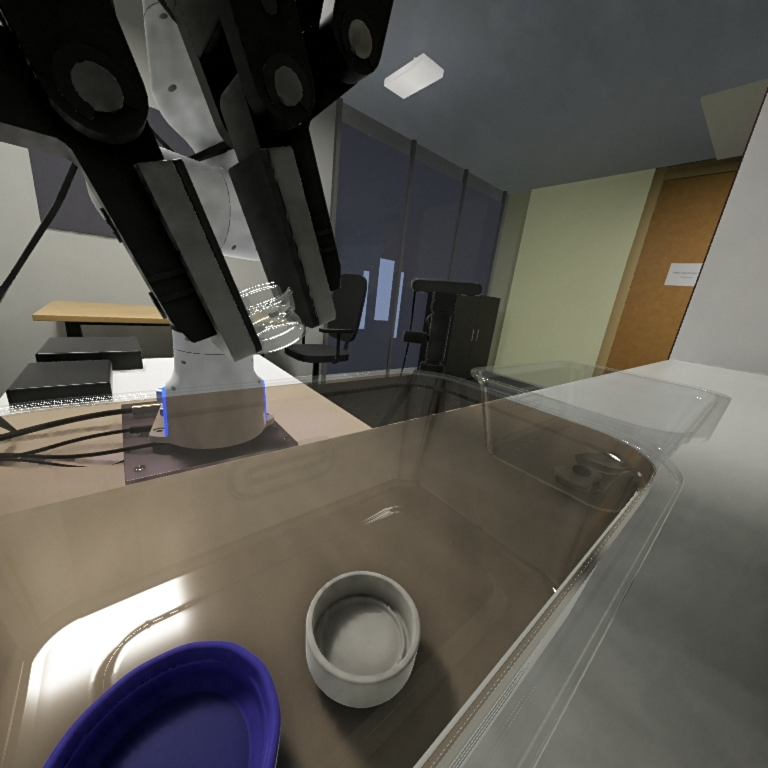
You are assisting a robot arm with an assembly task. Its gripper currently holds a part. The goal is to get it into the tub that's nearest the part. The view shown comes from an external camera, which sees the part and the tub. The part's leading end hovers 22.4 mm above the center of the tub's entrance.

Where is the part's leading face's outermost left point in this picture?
(241, 346)

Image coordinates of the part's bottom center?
(276, 337)

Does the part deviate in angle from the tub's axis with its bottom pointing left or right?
Right

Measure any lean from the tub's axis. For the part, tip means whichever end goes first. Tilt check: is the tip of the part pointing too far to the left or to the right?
right

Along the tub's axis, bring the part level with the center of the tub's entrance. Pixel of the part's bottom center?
(275, 415)

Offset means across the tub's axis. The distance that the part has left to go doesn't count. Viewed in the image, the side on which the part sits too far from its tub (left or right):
Left

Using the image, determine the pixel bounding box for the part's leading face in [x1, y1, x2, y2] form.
[240, 321, 311, 357]

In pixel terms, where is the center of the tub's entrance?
(352, 440)

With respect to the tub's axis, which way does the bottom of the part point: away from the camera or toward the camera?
Away

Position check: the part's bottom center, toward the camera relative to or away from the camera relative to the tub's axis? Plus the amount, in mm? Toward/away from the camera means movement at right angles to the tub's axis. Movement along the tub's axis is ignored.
Away, 15.1 mm

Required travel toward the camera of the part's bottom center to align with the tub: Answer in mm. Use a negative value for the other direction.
15.1

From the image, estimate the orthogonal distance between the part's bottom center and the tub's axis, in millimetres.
25.6 mm
